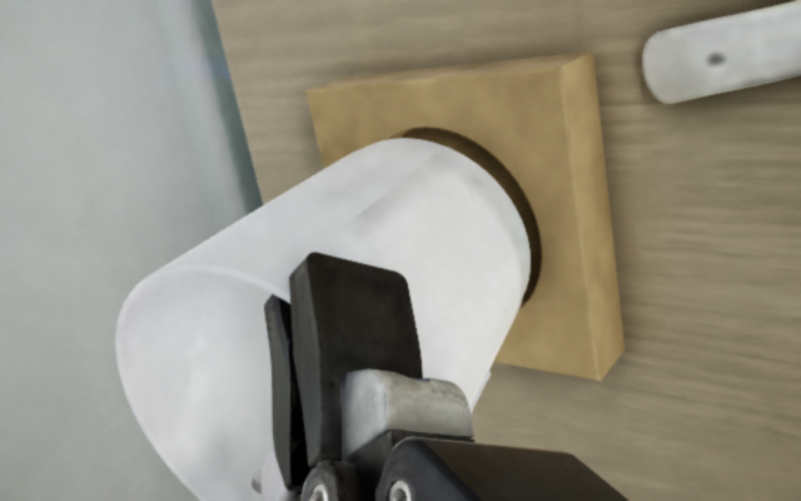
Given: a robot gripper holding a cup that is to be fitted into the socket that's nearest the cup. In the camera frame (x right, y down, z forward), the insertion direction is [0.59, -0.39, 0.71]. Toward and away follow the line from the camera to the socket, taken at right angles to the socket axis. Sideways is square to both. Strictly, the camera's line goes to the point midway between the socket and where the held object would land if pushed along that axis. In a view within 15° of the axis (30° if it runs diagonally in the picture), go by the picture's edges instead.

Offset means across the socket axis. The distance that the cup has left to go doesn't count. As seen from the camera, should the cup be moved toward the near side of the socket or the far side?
far
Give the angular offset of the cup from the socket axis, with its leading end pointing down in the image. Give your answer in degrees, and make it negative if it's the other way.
-8
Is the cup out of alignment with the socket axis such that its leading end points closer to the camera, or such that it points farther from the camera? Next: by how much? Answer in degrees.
farther, 7°
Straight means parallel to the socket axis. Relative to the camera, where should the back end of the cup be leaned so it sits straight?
Away from the camera
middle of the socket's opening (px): (444, 231)
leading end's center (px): (423, 243)
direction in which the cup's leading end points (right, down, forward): [0.43, -0.44, 0.78]
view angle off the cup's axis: 37°
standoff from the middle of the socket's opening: 19.3 mm
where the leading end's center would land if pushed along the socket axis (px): (459, 219)
